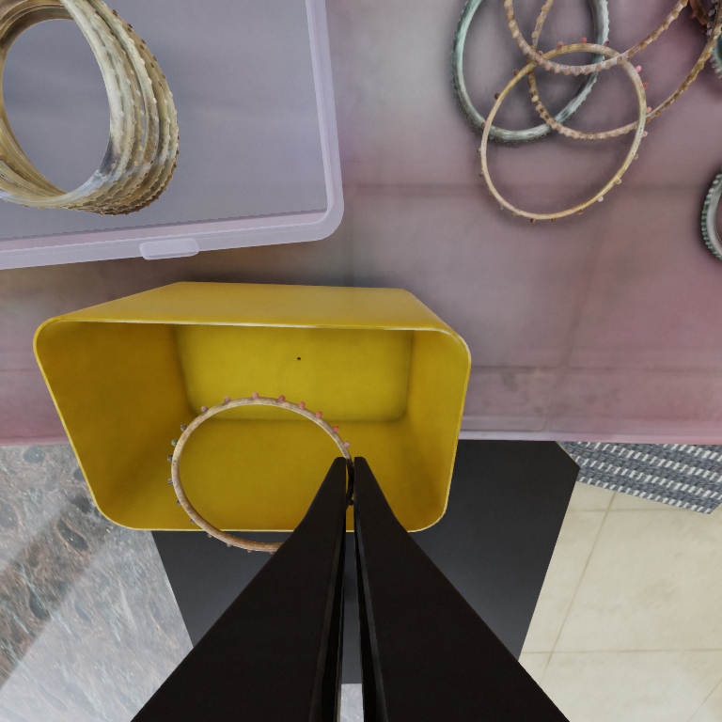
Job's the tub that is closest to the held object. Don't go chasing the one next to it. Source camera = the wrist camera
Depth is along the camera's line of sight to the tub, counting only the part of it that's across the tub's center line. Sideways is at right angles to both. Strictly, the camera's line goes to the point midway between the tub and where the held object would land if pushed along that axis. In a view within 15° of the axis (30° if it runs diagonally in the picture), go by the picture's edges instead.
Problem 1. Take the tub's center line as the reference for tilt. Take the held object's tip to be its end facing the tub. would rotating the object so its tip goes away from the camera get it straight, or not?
no
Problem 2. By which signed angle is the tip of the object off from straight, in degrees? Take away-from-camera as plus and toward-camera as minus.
+6°
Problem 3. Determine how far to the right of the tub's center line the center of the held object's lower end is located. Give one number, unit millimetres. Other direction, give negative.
3.9
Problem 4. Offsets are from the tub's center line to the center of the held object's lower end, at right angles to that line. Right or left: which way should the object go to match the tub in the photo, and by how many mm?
Left, 3.9 mm
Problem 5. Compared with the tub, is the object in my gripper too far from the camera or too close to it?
It's too far from the camera.
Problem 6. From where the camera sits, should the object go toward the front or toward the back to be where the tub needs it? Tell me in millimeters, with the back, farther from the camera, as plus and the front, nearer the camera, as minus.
-4.8 mm
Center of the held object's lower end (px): [265, 477]
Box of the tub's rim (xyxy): [27, 318, 472, 530]
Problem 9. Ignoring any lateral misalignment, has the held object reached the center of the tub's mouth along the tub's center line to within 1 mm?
No
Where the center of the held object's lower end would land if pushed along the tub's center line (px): [272, 455]
